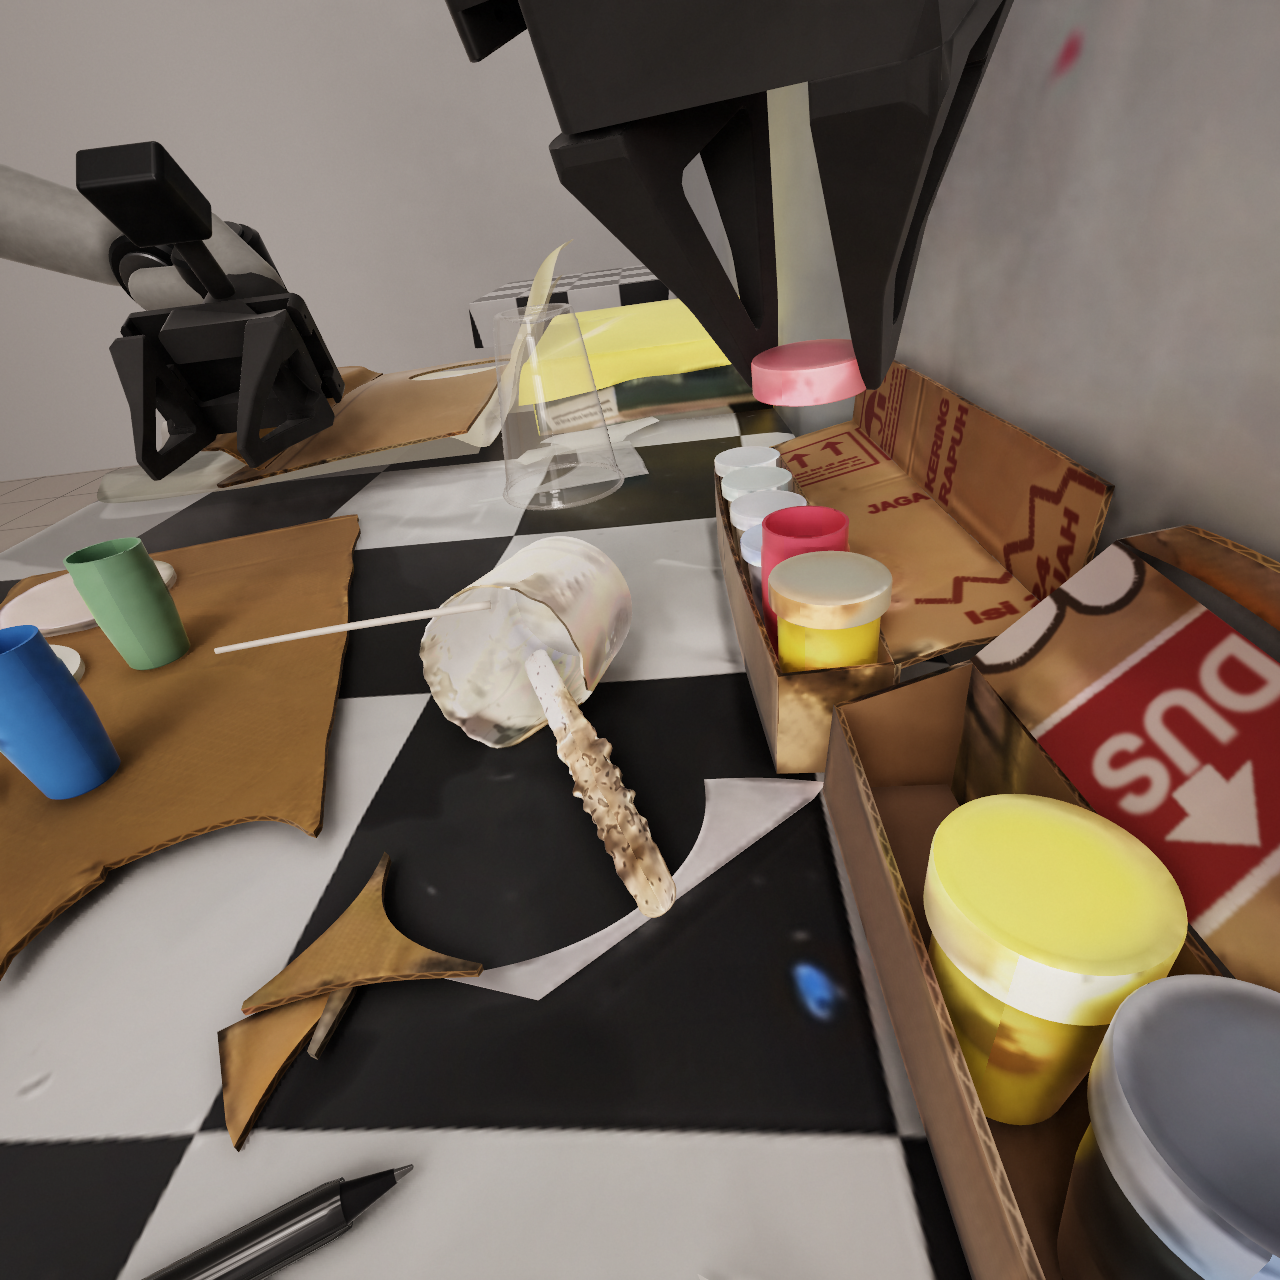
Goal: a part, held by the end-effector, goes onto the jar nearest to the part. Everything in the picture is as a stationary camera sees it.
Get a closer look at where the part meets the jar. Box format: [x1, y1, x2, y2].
[650, 250, 970, 570]
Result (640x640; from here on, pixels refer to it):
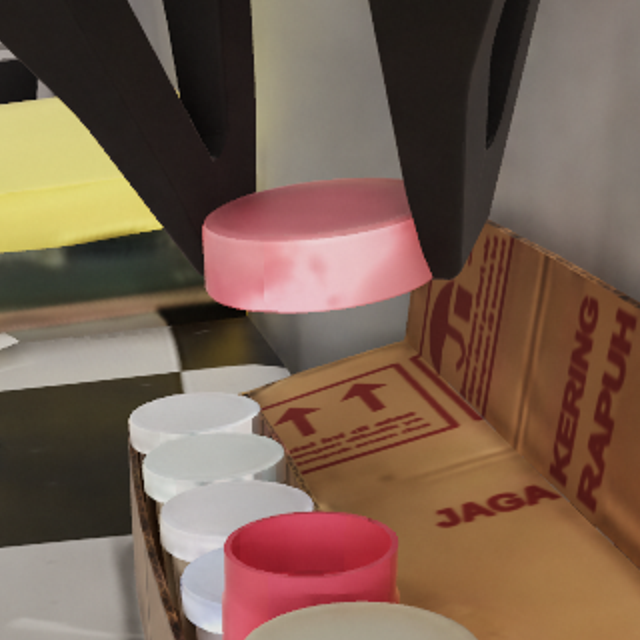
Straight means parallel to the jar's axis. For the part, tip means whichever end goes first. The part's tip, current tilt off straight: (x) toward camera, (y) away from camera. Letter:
y
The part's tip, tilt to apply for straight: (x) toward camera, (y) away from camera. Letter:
x
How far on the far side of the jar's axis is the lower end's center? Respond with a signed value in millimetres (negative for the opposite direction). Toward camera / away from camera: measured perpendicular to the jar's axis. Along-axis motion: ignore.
2
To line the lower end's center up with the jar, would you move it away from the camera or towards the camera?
towards
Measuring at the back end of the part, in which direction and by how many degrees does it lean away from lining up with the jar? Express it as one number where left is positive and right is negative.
+2°
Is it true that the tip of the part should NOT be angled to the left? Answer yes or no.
no
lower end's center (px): [321, 276]
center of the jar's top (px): [309, 543]
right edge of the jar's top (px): [399, 540]
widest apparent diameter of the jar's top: 175 px
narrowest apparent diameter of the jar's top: 67 px
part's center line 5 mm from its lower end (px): [320, 237]
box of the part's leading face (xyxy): [206, 243, 440, 313]
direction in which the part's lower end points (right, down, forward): [0.15, 0.81, 0.56]
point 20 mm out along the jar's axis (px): [311, 408]
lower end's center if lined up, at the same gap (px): [313, 280]
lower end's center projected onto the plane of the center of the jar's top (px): [316, 537]
